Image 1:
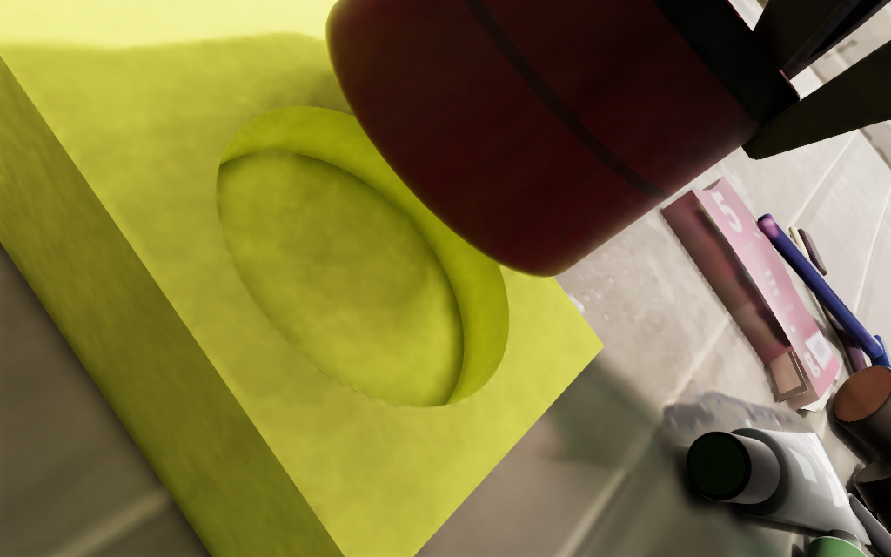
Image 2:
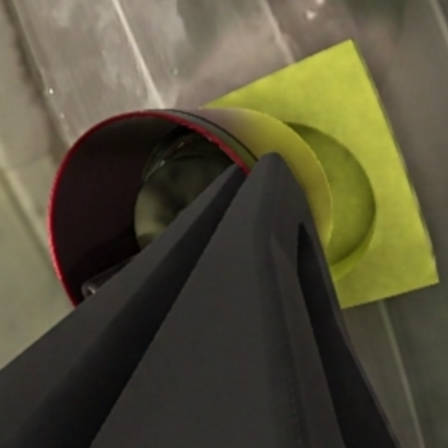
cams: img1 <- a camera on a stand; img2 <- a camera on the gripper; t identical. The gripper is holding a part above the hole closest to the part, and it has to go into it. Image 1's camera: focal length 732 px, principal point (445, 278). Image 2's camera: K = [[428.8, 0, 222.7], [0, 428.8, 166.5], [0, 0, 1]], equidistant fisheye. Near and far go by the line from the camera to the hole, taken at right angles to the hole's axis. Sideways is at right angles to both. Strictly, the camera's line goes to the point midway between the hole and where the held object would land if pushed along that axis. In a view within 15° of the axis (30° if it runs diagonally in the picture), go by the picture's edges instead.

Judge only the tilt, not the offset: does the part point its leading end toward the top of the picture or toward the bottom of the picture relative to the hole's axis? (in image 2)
Down
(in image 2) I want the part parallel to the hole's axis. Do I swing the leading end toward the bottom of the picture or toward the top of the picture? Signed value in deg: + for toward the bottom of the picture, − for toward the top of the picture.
-8
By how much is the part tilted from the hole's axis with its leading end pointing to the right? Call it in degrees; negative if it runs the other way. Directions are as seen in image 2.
4
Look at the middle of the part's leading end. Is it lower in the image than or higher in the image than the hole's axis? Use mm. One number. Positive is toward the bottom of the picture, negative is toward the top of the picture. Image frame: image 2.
-8
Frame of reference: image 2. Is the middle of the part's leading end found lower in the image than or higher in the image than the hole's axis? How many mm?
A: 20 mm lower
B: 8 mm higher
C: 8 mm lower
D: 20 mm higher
B
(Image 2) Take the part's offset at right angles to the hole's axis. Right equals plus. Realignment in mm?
13 mm
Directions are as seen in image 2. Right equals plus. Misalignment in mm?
-13 mm
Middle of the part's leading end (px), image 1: (456, 139)
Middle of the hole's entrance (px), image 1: (380, 245)
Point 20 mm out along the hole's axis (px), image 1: (444, 186)
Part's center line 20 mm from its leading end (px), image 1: (534, 69)
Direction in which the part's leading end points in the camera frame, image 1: [-0.70, 0.55, 0.46]
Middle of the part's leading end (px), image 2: (233, 209)
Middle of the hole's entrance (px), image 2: (283, 212)
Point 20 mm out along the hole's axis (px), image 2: (270, 235)
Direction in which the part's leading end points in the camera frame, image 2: [0.41, -0.13, 0.90]
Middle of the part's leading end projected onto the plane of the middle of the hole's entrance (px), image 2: (251, 188)
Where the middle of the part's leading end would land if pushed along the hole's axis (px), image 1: (394, 198)
